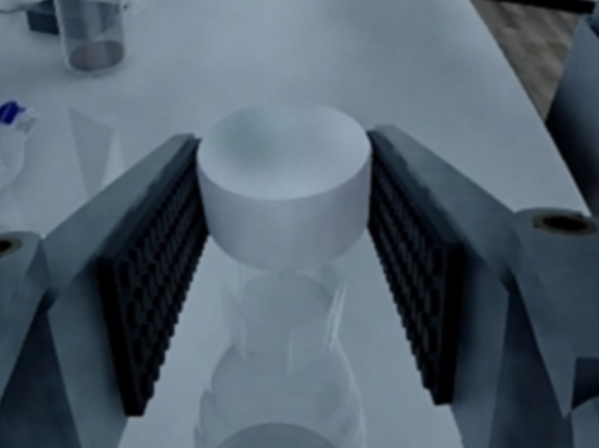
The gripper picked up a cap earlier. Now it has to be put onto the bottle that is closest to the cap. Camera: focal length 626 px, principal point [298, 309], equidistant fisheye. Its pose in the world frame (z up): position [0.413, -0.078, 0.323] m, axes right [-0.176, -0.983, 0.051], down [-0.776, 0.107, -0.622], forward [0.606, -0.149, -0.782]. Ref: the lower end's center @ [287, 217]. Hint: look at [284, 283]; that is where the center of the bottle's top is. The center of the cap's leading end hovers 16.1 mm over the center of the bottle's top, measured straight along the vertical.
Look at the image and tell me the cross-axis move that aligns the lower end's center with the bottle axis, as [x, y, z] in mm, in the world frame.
[-3.9, 0.8, 0.0]
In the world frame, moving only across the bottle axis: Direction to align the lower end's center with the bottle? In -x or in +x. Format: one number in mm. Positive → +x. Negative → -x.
-3.9
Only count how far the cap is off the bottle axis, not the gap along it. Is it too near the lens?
No
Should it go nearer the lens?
Yes
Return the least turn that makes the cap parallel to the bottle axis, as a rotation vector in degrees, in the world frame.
[4, -2, 0]
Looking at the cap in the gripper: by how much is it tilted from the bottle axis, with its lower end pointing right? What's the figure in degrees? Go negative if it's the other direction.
5
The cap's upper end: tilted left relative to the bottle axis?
yes
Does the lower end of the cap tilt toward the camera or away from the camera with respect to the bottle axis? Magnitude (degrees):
toward, 2°
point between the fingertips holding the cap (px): [286, 179]
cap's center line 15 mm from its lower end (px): [284, 159]
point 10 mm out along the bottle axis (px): [285, 252]
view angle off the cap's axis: 49°
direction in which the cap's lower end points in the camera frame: [0.03, 0.64, 0.76]
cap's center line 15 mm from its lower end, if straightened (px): [290, 160]
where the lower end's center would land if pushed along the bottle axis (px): [284, 270]
